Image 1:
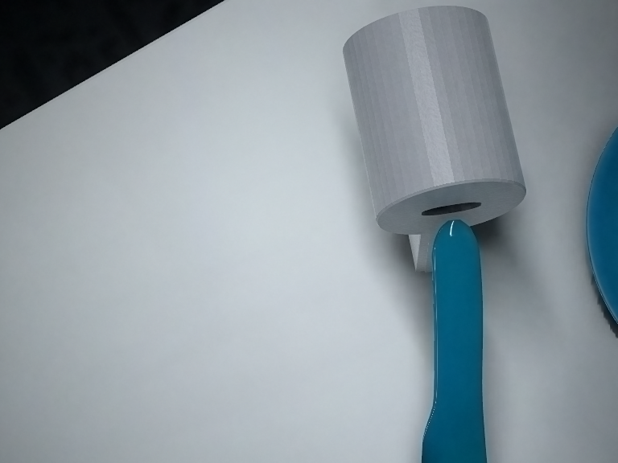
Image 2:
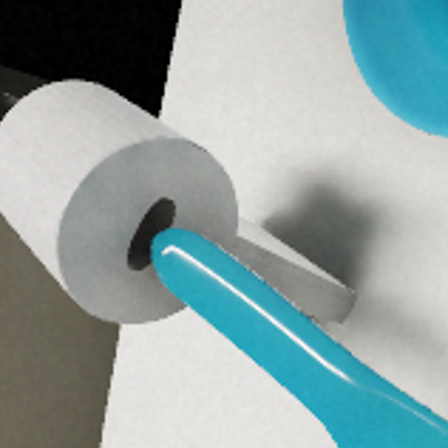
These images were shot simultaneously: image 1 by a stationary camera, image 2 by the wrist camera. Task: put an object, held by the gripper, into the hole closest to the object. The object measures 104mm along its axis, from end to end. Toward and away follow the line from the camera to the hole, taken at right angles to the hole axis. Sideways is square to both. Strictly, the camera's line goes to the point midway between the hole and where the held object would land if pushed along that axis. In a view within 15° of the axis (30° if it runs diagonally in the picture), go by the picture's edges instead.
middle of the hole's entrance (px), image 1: (451, 208)
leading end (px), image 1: (454, 220)
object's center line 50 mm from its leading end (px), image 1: (458, 422)
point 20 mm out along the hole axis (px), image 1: (467, 287)
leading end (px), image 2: (157, 239)
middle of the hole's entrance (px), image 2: (151, 234)
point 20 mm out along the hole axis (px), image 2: (200, 276)
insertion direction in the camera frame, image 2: [-0.51, -0.32, 0.80]
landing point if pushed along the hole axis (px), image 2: (150, 233)
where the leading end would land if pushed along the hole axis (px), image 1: (452, 208)

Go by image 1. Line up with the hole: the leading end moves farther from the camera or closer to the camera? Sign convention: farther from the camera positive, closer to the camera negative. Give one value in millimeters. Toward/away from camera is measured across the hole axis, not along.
0

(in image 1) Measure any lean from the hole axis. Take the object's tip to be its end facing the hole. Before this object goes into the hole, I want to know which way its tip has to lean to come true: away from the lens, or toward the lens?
Away from the lens

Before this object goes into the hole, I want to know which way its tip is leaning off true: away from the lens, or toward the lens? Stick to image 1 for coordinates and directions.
Toward the lens

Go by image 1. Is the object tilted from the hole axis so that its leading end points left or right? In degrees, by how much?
right, 11 degrees
